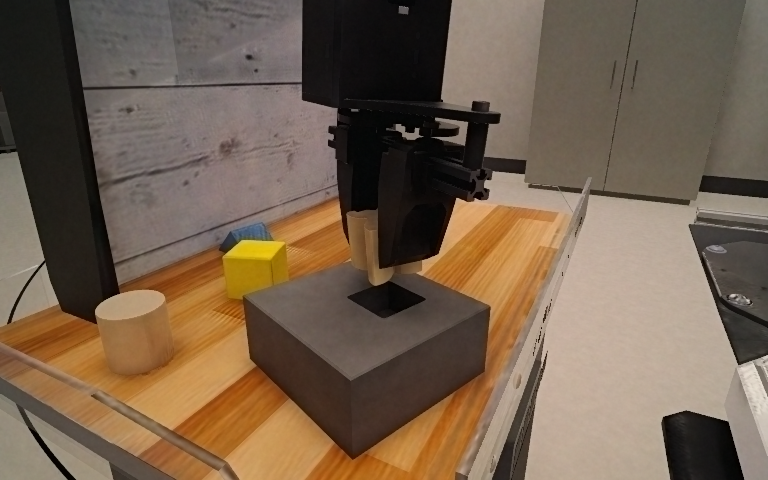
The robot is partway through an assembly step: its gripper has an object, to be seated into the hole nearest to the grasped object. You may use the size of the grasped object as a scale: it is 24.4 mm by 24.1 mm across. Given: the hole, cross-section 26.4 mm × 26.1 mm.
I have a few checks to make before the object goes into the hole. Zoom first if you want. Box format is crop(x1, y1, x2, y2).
crop(320, 220, 460, 360)
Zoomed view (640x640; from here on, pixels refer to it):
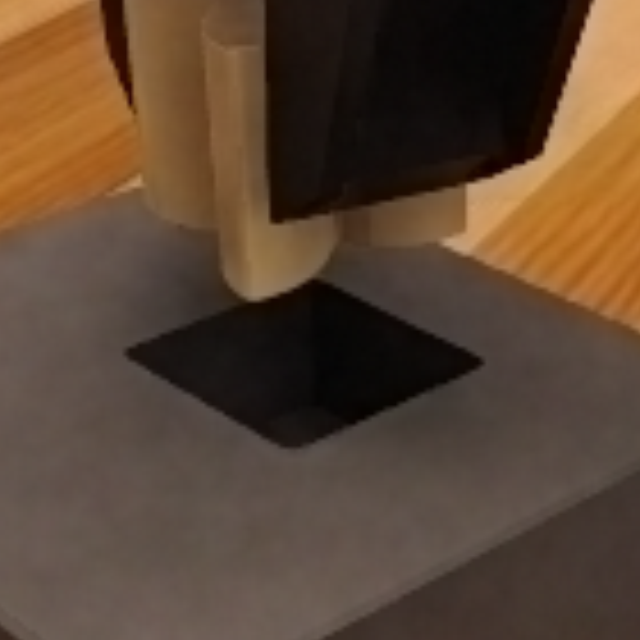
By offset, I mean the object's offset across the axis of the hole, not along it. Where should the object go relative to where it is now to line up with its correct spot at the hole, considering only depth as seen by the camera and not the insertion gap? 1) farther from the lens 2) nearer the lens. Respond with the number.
2
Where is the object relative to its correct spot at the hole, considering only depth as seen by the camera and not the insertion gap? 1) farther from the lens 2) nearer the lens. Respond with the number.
1
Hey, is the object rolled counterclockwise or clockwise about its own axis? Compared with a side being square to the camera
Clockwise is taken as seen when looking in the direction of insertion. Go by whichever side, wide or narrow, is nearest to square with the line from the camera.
Counterclockwise
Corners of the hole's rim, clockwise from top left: (115, 351), (313, 276), (491, 362), (290, 453)
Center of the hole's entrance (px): (303, 357)
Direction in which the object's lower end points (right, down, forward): [0.06, 0.90, 0.43]
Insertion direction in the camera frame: [0.00, 0.94, 0.35]
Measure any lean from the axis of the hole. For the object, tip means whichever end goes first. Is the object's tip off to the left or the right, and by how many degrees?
The right, 4°
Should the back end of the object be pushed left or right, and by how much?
Right, 4°
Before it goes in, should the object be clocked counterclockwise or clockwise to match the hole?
counterclockwise
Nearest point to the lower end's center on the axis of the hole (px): (303, 231)
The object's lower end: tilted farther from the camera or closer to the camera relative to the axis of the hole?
Farther
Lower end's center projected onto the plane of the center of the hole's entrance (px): (301, 341)
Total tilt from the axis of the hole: 6 deg
